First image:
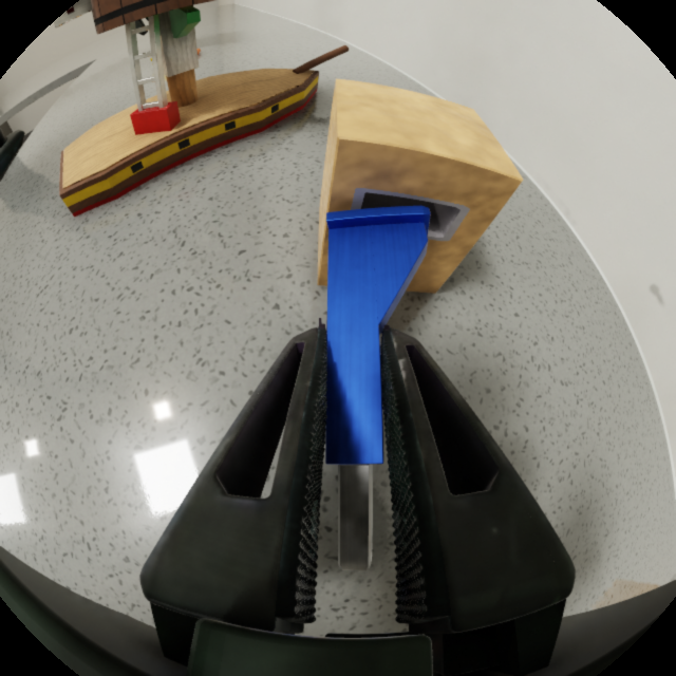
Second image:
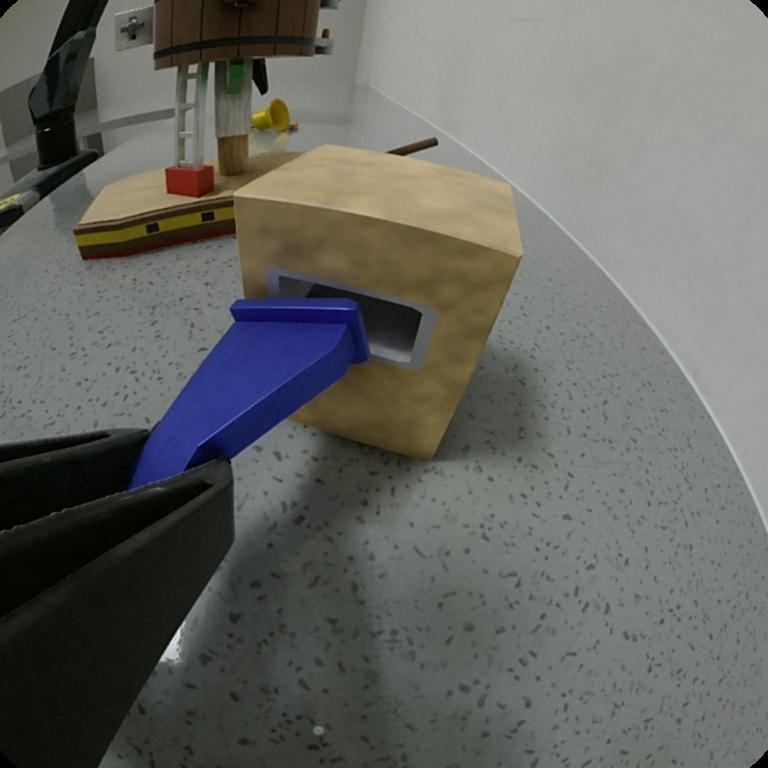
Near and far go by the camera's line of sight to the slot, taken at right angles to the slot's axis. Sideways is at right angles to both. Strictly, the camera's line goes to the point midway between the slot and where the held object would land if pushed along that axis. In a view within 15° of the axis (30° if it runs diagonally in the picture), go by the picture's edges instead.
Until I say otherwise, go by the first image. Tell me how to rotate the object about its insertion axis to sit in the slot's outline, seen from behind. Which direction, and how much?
Clockwise, 16 degrees
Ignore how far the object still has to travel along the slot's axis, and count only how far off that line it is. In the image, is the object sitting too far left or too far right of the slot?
Left
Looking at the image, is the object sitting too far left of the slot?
Yes
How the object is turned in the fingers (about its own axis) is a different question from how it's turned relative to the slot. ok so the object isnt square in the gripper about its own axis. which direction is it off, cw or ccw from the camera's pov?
ccw
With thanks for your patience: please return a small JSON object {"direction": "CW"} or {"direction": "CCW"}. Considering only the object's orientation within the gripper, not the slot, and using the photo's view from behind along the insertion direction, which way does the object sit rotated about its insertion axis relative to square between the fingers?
{"direction": "CCW"}
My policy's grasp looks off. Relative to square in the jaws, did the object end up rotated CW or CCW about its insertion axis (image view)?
CCW
